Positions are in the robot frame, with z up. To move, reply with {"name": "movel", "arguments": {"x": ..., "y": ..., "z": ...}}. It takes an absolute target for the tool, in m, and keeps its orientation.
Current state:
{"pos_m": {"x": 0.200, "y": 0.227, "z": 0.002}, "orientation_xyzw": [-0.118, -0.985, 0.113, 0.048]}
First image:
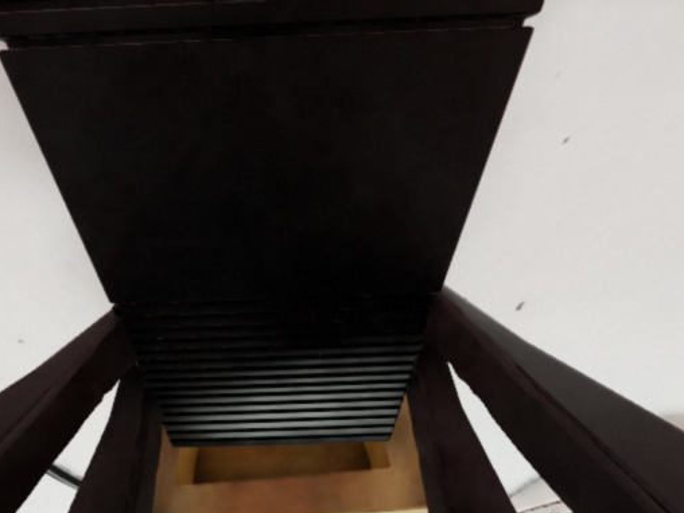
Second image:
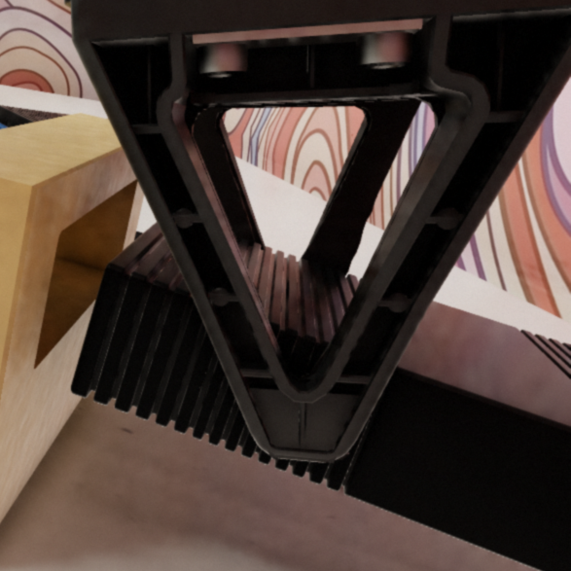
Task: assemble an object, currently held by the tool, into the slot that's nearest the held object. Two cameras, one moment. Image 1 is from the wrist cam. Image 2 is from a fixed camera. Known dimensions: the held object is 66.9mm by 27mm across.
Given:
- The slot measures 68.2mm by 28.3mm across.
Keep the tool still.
{"name": "movel", "arguments": {"x": 0.200, "y": 0.227, "z": 0.002}}
